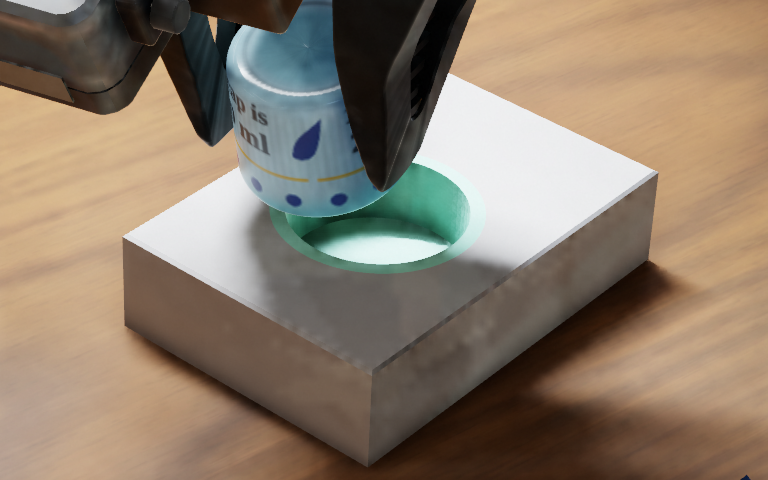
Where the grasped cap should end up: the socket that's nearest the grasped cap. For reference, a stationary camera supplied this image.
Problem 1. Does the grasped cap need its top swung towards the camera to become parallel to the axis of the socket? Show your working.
If it were straight, the grasped cap would be seen about 56° from end-on
It's seen about 44° from end-on
Its top leans 56 - 44 = 12° towards the camera, so its leading end points away from the camera
Final answer: No
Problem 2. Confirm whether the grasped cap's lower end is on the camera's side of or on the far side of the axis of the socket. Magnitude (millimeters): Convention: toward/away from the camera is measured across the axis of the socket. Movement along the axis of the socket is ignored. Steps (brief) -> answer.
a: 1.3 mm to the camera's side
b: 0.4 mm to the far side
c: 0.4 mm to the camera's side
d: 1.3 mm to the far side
Leading end at (325, 156), socket at (377, 209)
Gap along the axis ≈ 11.2 mm
Pushed straight in, it lands at (323, 203)
Its miss has a component of 3.8 px away from the camera
Scale that way ≈ 2.87 px/mm
Offset = 3.8 / 2.87 = 1.3 mm
Final answer: d
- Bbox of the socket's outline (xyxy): [284, 157, 469, 264]
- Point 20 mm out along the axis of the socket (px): (381, 125)
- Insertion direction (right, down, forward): [-0.04, 0.81, 0.58]
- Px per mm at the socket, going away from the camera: 2.9
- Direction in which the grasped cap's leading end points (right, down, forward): [0.09, 0.66, 0.74]
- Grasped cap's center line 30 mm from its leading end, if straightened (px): (329, 26)
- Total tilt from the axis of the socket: 15°
